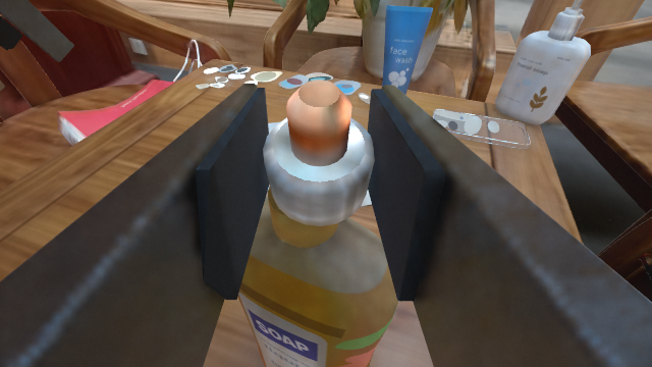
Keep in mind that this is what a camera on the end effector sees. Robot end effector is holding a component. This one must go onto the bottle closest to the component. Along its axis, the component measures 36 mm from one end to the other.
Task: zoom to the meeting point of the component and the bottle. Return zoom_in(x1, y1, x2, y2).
zoom_in(250, 10, 500, 260)
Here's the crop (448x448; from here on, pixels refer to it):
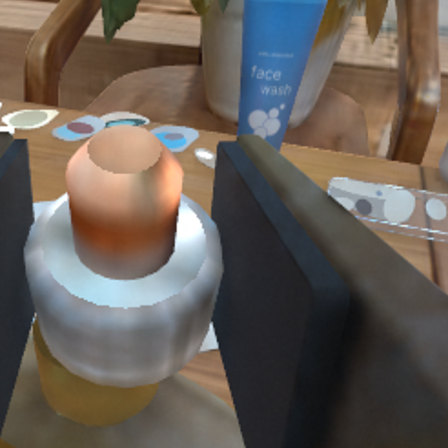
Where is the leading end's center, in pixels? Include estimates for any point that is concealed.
(124,309)
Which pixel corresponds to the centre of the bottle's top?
(98,324)
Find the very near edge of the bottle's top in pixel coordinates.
(98,375)
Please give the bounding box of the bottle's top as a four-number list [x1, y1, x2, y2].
[32, 282, 163, 375]
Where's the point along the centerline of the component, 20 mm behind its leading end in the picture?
(124,235)
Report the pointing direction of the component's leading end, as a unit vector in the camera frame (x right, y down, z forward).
[-0.02, 0.56, 0.83]
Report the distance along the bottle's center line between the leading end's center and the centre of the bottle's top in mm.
6 mm
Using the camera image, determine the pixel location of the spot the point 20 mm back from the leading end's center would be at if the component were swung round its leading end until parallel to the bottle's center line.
(124,216)
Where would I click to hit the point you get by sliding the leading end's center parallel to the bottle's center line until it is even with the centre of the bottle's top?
(124,332)
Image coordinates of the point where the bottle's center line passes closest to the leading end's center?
(96,301)
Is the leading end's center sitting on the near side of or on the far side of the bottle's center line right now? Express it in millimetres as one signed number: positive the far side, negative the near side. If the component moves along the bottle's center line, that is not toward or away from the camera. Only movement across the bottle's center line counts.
-2
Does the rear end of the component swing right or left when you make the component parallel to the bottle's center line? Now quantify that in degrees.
0°
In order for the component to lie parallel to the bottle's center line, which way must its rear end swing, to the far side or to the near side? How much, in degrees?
Far side, 13°
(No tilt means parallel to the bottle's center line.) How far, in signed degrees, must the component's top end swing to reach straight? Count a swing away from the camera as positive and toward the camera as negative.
+13°
